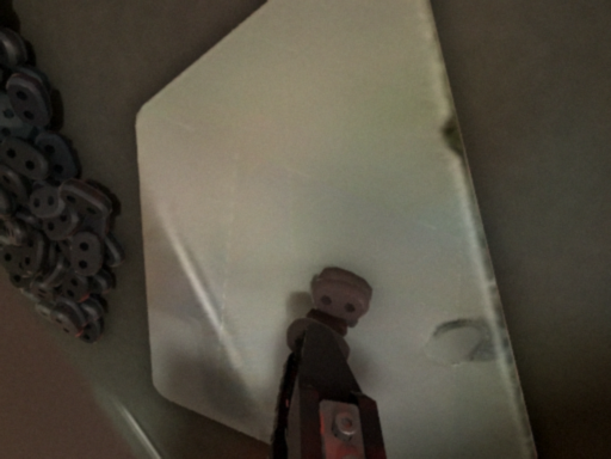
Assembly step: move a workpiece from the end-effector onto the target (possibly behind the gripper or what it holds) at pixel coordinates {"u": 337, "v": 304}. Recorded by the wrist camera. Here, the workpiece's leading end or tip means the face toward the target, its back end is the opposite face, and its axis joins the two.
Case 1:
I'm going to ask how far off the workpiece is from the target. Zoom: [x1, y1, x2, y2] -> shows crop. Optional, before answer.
[270, 250, 390, 370]
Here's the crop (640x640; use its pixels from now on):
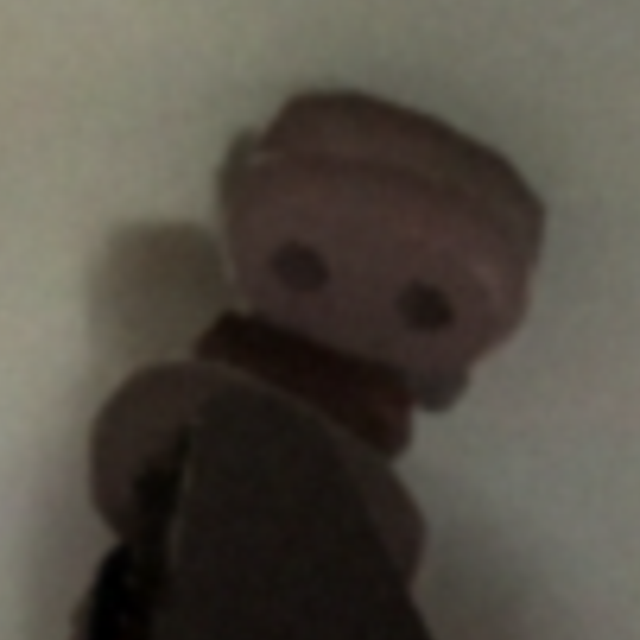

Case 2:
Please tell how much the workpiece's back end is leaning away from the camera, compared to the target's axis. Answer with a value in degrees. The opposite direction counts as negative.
-1

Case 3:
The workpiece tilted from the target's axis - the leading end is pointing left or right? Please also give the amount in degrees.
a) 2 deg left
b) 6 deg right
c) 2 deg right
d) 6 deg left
b

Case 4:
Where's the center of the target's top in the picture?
(359, 287)

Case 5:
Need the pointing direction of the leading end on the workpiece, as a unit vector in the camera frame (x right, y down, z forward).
[0.44, -0.40, 0.81]

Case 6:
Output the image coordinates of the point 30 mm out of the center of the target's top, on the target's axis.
(211, 591)

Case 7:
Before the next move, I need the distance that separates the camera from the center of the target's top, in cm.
17.1 cm

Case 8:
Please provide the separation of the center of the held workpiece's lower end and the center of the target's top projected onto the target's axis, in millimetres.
18.6 mm

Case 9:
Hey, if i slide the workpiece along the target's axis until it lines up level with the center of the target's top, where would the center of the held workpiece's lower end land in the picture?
(362, 291)
